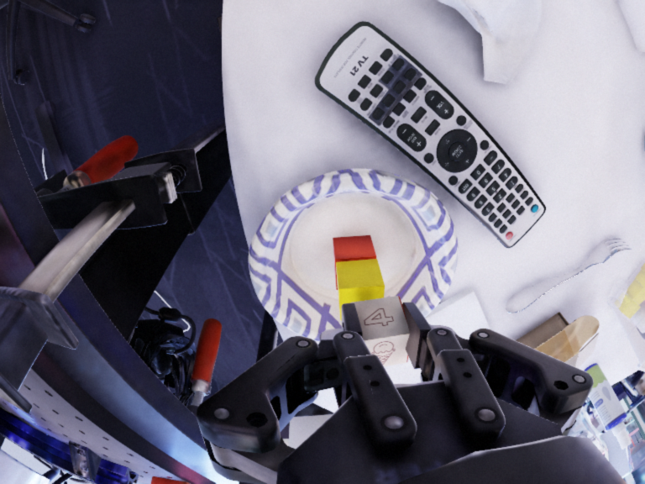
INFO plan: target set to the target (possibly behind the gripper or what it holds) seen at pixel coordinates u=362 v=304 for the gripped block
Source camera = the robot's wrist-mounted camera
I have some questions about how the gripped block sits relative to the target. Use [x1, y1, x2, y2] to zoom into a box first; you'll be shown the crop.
[300, 240, 420, 360]
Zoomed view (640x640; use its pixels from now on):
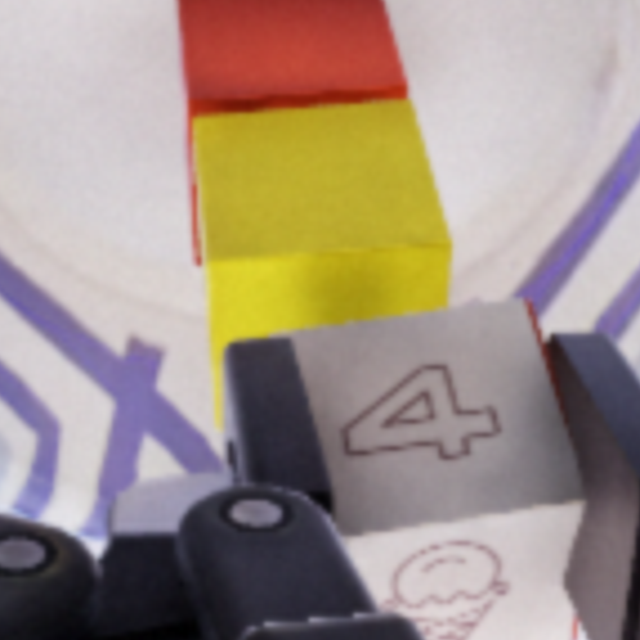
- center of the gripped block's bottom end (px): (398,401)
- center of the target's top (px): (331,343)
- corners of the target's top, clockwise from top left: (205,265), (454,241), (444,412), (217,435)
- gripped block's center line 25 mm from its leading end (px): (436,576)
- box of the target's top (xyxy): [205, 241, 454, 435]
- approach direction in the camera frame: [-0.02, -0.54, 0.84]
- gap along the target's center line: 15 mm
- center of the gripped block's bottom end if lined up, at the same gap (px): (346,434)
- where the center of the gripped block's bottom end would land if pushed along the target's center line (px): (379,311)
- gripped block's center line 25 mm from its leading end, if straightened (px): (433,575)
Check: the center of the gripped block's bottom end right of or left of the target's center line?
right
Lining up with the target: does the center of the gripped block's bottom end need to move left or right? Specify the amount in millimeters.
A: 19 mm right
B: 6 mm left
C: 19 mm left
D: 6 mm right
B
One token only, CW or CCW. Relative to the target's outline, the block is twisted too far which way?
CCW
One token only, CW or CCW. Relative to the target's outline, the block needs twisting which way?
CW
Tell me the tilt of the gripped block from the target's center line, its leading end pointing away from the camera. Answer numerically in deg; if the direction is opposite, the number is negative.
0
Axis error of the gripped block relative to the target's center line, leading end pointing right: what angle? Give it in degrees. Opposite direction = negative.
-1
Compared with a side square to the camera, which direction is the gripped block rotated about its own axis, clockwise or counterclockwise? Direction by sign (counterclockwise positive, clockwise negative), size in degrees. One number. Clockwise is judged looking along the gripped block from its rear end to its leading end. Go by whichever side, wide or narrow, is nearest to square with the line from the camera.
-8
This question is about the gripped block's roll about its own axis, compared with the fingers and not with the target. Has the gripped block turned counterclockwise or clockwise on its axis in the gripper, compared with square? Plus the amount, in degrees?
counterclockwise, 8°
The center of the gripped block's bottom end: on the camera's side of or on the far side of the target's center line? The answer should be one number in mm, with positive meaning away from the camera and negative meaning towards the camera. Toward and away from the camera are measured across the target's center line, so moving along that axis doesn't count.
-4
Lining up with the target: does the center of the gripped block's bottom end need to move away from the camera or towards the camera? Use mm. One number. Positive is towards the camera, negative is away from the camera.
-4
